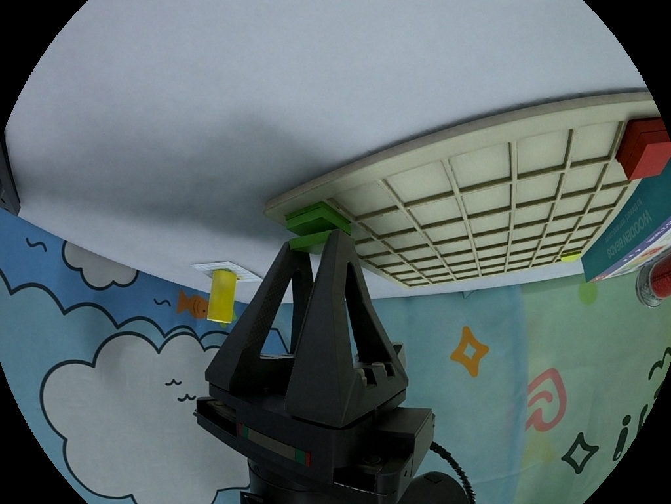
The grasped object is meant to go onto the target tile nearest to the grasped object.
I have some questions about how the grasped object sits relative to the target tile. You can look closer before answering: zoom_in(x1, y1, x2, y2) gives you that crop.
zoom_in(270, 170, 390, 290)
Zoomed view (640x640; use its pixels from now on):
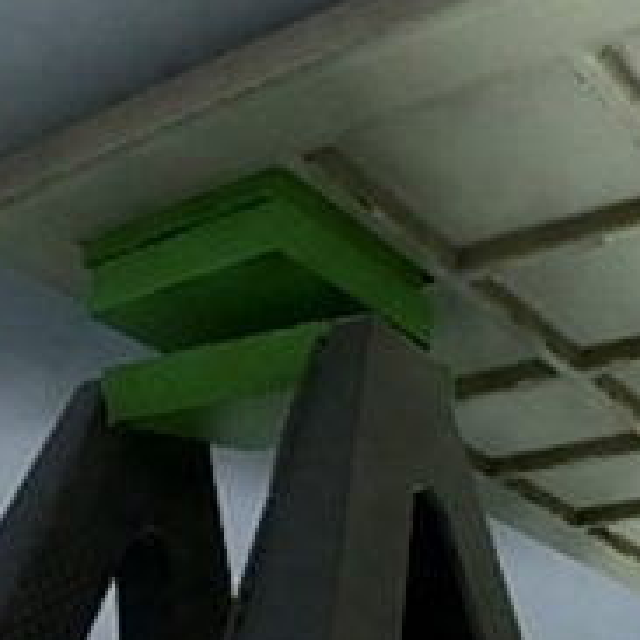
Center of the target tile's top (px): (259, 332)
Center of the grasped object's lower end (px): (281, 367)
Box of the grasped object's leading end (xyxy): [99, 317, 453, 405]
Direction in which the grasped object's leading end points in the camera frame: [-0.07, -0.98, 0.17]
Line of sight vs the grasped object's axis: 77°
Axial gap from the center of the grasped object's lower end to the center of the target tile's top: 4.3 mm
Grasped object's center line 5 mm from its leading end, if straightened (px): (278, 415)
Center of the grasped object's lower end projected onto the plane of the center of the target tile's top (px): (284, 327)

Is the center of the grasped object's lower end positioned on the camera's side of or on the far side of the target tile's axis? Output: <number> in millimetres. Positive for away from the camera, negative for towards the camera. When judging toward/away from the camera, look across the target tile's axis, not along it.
-1.6

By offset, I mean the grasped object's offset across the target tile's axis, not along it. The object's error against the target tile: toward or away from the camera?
Toward

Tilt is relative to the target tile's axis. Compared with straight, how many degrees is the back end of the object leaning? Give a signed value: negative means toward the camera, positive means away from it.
+10°

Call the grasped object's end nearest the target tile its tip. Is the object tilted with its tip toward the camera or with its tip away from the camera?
It's tilted 10° with its tip toward the camera.

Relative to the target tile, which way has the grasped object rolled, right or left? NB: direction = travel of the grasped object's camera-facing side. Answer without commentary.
Right

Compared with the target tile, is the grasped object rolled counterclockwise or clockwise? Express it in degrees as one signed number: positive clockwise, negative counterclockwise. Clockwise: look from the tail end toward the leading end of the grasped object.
7

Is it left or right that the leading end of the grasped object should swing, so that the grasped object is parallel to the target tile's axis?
Right

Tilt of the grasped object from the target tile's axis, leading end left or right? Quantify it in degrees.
Left, 7°
